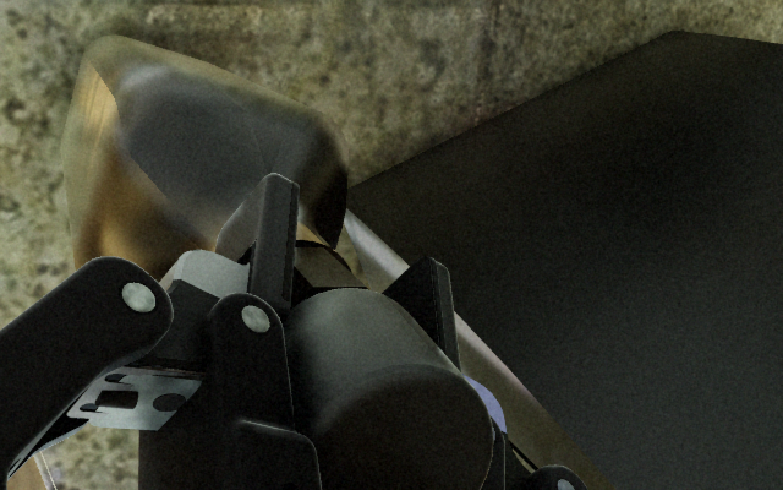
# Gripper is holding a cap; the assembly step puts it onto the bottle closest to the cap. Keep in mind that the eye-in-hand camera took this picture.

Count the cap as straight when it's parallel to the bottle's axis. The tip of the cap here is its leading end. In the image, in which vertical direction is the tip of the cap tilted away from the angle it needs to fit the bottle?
Up

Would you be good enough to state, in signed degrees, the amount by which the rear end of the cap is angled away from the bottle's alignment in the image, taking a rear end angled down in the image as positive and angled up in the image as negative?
+2°

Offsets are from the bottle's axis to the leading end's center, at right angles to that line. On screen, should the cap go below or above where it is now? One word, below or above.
above

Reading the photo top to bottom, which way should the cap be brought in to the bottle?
Toward the top

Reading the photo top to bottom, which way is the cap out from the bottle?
Toward the bottom

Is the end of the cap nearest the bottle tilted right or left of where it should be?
right

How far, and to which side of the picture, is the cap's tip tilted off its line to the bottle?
3° to the right

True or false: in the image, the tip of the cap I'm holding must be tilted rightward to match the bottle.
False
